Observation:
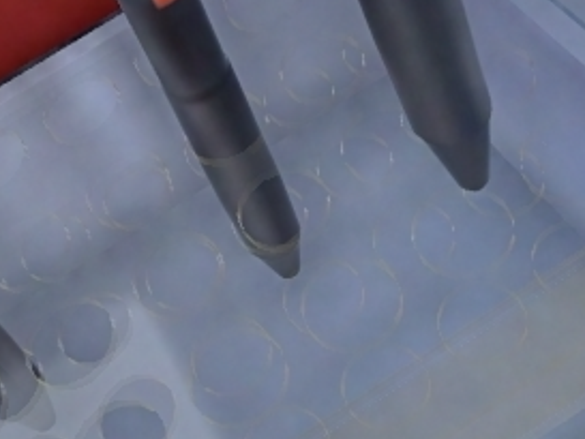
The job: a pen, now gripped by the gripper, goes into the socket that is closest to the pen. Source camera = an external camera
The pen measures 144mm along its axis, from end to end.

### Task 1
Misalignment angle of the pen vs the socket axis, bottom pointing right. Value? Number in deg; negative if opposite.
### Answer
7

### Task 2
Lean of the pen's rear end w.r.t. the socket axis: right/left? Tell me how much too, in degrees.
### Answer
Left, 7°

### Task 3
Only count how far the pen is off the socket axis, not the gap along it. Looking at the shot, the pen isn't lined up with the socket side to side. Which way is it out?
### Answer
Right

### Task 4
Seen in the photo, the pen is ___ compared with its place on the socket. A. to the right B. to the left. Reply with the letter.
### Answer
A

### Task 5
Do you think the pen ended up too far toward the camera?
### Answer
No

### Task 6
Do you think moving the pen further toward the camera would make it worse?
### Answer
No

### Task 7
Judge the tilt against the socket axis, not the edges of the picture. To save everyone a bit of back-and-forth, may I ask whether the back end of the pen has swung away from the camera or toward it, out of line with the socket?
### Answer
Away

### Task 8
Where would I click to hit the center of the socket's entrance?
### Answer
(462, 228)

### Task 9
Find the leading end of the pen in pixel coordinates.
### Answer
(475, 184)

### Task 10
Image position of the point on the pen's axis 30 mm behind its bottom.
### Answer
(414, 11)

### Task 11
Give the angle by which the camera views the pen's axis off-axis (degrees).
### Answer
43°

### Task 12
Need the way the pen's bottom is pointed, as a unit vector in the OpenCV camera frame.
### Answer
[0.39, 0.72, 0.57]

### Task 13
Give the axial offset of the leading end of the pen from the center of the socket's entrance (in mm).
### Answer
2.1 mm

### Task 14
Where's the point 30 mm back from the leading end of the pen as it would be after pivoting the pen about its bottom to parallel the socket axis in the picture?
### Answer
(452, 44)

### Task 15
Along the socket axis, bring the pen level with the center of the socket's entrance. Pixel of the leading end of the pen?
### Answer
(477, 193)

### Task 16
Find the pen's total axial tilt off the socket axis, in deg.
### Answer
14°
